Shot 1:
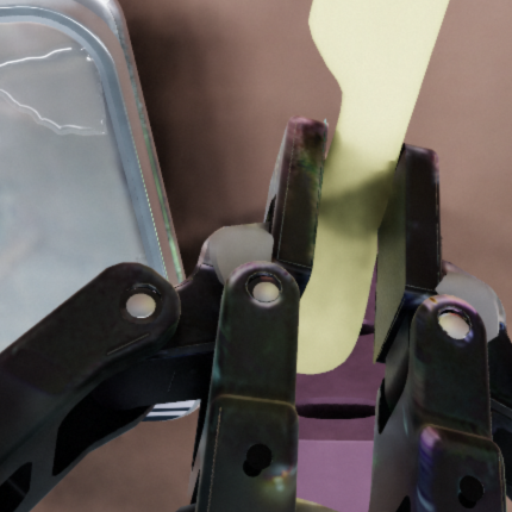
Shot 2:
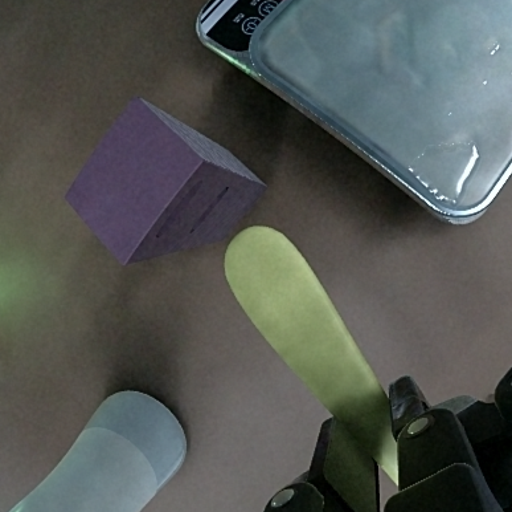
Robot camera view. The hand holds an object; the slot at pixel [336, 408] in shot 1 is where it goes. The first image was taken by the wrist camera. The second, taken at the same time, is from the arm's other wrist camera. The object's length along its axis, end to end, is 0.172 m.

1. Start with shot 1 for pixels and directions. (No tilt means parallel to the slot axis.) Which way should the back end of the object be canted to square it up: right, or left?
It should be canted left.

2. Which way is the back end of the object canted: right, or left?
It's canted right.

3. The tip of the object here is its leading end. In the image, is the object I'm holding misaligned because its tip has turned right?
No

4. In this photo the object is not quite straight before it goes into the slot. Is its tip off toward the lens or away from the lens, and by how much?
Away from the lens, 10.5°

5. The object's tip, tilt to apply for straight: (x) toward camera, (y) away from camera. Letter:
x

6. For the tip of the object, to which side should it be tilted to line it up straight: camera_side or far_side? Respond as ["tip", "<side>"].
["tip", "camera_side"]

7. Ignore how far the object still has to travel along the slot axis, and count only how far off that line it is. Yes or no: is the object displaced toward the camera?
Yes

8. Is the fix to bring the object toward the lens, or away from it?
Away from the lens, 5 mm.

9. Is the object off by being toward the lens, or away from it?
Toward the lens, 5 mm.

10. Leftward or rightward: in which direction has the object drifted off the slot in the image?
Leftward
